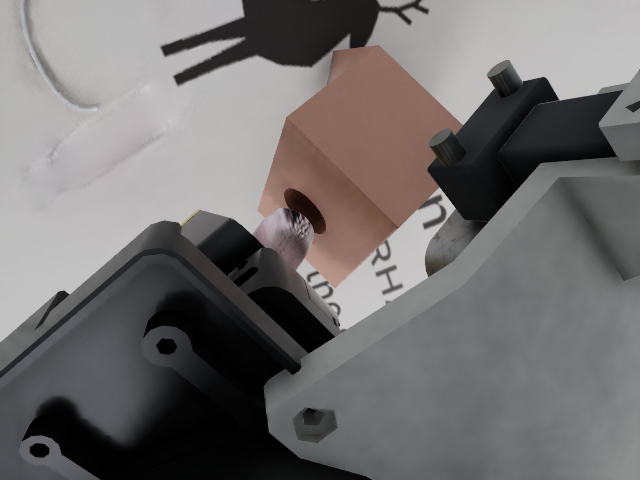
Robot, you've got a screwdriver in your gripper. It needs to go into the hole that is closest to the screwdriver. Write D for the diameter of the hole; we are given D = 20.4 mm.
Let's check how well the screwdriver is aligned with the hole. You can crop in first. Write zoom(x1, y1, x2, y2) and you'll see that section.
zoom(240, 170, 360, 290)
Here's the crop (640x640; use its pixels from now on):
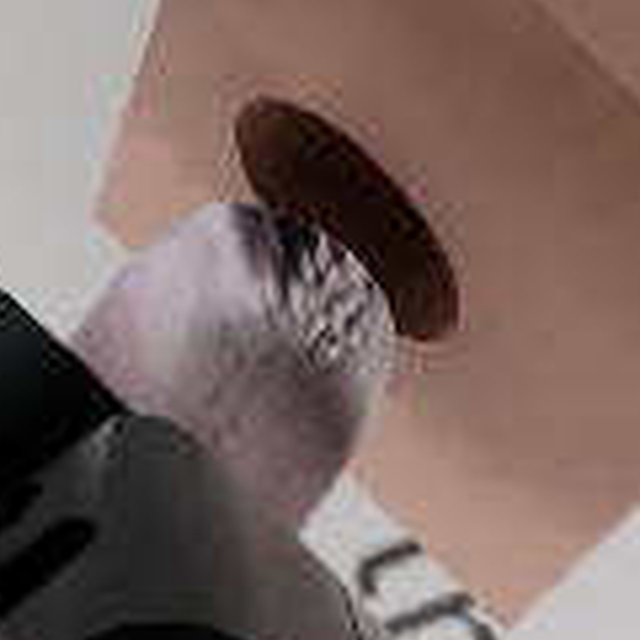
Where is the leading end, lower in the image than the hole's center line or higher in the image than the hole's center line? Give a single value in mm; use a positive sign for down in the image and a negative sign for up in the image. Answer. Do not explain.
0.5
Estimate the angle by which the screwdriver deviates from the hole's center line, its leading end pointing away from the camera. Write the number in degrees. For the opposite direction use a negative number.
11
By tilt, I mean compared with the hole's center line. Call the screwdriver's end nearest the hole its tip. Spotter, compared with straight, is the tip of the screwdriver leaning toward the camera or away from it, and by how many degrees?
Away from the camera, 11°
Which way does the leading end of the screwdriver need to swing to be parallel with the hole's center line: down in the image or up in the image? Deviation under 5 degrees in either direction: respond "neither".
down
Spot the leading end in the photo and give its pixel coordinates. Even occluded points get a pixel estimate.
(299, 273)
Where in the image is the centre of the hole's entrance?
(345, 222)
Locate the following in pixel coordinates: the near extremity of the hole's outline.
(393, 179)
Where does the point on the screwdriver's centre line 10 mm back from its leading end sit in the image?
(223, 381)
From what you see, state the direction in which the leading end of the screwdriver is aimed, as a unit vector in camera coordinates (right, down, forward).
[0.46, -0.71, 0.54]
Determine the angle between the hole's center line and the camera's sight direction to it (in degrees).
67 degrees
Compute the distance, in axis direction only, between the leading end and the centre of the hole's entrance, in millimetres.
5.0 mm
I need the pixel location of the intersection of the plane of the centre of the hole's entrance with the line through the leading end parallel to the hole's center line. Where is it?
(350, 227)
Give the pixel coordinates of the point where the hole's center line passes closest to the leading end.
(293, 268)
